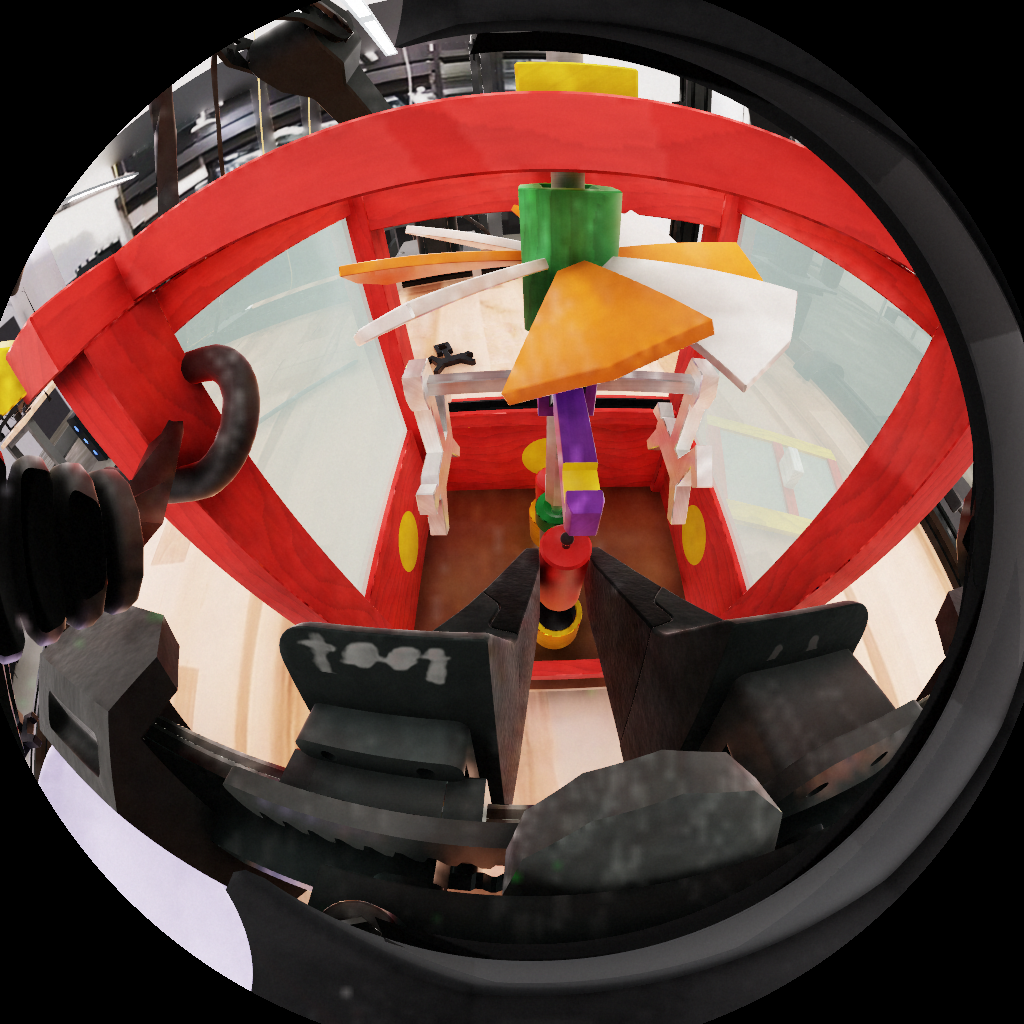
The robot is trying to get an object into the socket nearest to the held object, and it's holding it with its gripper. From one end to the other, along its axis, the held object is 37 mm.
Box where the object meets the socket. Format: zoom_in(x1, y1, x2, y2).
zoom_in(470, 510, 620, 660)
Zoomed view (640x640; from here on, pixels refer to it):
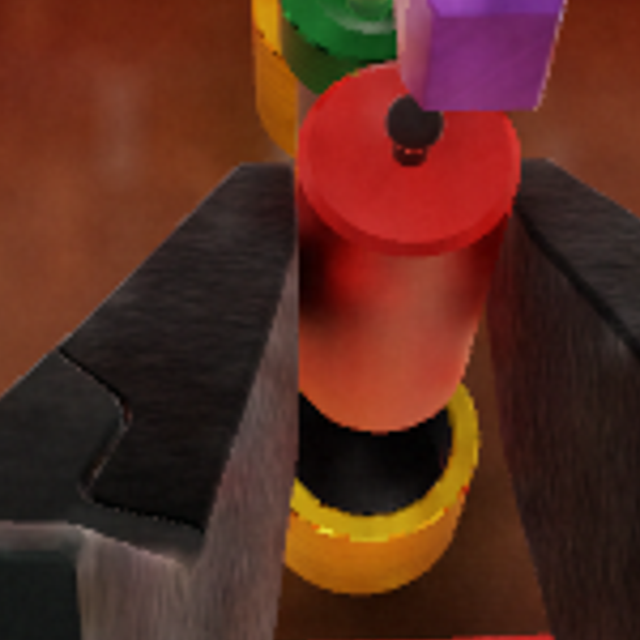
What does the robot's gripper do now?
It's lined up and straight, so slide it straight in.
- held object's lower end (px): (377, 351)
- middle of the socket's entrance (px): (368, 434)
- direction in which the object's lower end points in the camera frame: [0.04, 0.57, 0.82]
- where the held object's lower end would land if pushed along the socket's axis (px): (367, 436)
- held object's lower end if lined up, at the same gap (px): (378, 349)
